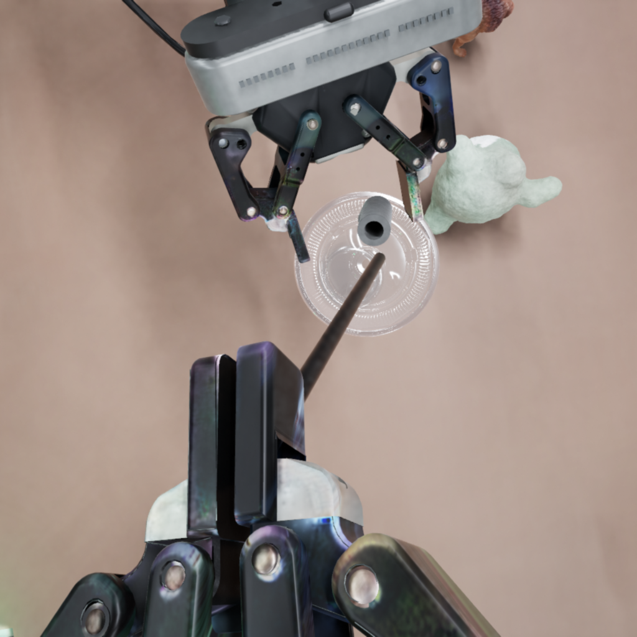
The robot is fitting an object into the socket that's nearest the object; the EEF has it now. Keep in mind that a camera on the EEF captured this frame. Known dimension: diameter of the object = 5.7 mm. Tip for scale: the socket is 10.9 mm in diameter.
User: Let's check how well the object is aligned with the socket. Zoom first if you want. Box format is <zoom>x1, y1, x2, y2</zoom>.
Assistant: <zoom>320, 200, 430, 310</zoom>
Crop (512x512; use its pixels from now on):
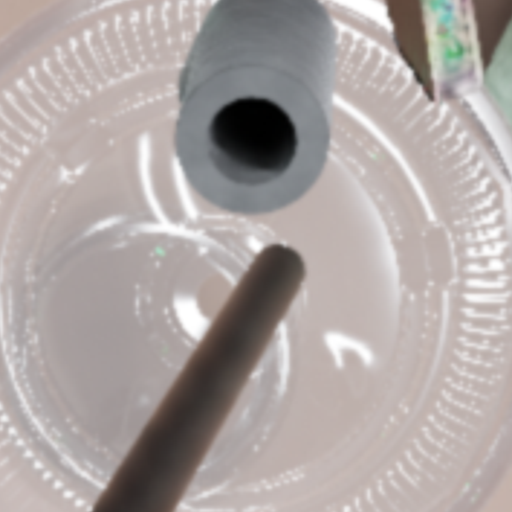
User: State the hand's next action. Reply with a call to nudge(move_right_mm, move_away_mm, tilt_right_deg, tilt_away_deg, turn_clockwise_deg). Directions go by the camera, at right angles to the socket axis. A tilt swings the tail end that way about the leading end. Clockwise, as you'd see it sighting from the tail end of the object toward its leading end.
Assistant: nudge(-5.1, 2.1, 7, 4, 0)
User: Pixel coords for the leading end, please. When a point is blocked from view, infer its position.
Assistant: (278, 271)
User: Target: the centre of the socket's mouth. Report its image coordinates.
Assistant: (251, 141)
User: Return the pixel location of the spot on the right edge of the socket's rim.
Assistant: (296, 147)
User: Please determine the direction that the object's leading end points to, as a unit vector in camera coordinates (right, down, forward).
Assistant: [0.24, -0.34, 0.91]
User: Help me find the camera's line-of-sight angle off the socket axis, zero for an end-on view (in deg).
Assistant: 16.8
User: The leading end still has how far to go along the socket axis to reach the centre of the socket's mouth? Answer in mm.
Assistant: 51 mm
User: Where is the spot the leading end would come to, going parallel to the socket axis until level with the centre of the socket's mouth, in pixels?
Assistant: (295, 130)
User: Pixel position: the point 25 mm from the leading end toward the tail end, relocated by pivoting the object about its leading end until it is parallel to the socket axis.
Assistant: (267, 357)
